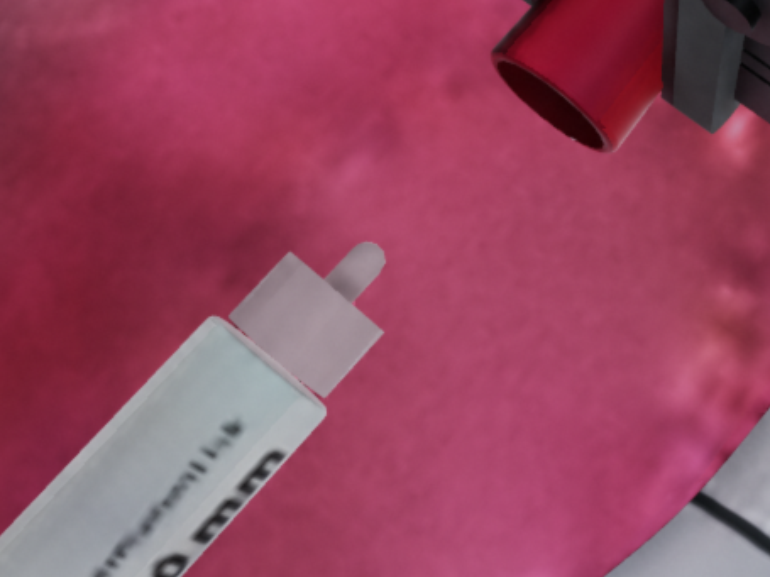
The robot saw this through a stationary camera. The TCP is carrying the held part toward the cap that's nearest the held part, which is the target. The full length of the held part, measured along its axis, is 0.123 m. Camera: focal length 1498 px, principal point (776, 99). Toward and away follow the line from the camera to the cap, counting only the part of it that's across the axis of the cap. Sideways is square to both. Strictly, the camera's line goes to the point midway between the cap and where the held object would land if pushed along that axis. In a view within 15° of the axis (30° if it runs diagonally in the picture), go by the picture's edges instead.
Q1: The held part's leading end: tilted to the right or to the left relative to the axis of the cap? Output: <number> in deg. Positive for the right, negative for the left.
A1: 3

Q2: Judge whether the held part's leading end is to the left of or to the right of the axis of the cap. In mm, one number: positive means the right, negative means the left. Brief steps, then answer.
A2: Leading end at (379, 246), cap at (550, 105)
Gap along the axis ≈ 21.4 mm
Pushed straight in, it lands at (512, 88)
Its miss has a component of 40.0 px to the left
Scale that way ≈ 9.61 px/mm
Offset = 40.0 / 9.61 = 4.2 mm
=> -4.2

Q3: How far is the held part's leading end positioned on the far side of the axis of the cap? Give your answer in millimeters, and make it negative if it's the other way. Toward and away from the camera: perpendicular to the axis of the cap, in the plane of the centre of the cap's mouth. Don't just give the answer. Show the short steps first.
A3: Leading end at (379, 246), cap at (550, 105)
Gap along the axis ≈ 21.4 mm
Pushed straight in, it lands at (512, 88)
Its miss has a component of 11.1 px further from the camera
Scale that way ≈ 2.01 px/mm
Offset = 11.1 / 2.01 = 5.5 mm
=> 5.5

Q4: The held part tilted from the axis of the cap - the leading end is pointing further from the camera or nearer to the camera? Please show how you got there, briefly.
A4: If it were straight, the held part would be seen about 86° from end-on
It's seen about 87° from end-on
Its tail end leans 87 - 86 = 1° further from the camera, so its leading end points nearer to the camera
=> nearer

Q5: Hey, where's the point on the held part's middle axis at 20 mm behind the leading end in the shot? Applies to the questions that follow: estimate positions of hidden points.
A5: (236, 400)

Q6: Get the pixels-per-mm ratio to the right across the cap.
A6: 9.7
